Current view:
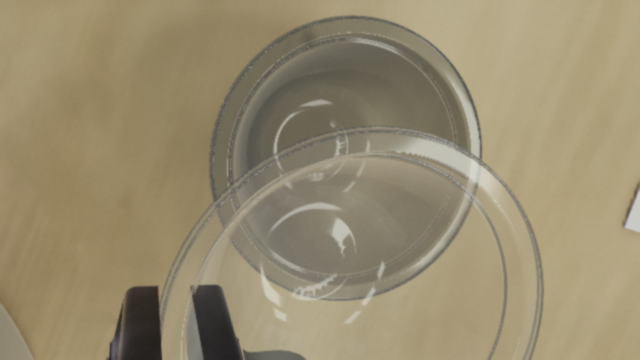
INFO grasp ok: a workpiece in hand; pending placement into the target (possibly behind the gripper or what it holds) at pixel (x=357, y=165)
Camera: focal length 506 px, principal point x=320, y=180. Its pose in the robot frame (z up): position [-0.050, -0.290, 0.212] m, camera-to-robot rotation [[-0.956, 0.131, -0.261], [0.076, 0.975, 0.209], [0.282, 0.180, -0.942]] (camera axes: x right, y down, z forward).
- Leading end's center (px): x=311, y=256
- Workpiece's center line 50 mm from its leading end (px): x=365, y=326
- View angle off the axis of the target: 23°
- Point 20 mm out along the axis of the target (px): x=381, y=176
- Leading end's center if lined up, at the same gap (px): x=359, y=166
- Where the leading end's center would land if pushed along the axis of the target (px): x=310, y=255

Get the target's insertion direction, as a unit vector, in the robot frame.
[0.00, 0.00, -1.00]

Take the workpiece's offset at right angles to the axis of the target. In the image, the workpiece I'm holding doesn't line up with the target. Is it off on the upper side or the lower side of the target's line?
lower

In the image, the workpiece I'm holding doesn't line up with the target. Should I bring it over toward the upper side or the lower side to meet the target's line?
upper

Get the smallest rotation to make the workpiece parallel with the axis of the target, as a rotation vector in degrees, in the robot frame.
[1, 0, 0]

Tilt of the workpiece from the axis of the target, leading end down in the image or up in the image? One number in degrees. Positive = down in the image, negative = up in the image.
-1

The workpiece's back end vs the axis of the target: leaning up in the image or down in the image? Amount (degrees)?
Down, 1°

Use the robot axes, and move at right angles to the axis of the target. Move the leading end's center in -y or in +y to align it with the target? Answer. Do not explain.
-y

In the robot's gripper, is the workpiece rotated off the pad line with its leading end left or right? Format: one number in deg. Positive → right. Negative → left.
0

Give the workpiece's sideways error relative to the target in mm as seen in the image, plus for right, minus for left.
-16.5 mm

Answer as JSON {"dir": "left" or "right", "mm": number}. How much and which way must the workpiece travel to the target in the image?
{"dir": "right", "mm": 16.5}
